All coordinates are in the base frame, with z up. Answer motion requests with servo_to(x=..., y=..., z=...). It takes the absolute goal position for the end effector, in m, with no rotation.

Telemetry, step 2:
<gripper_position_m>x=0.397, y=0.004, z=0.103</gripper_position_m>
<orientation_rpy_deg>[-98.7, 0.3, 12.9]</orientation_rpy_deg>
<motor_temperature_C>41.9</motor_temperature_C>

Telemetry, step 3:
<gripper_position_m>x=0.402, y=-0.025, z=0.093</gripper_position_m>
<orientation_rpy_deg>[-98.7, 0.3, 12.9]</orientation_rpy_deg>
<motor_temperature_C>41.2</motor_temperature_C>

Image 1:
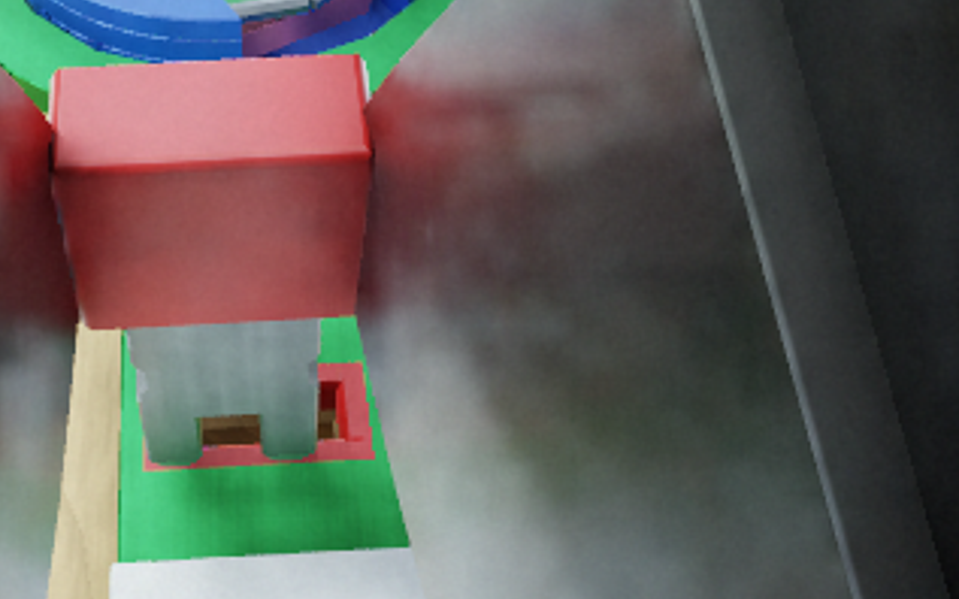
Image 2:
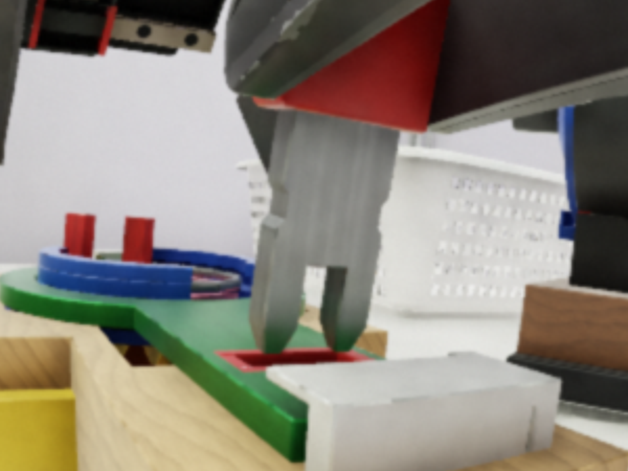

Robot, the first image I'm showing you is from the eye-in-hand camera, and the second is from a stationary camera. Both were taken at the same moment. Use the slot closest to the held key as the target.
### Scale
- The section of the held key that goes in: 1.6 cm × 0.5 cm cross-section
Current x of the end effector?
0.402

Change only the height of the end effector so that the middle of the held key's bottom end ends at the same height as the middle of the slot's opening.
servo_to(x=0.402, y=-0.025, z=0.090)

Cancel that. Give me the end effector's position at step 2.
x=0.397, y=0.004, z=0.103
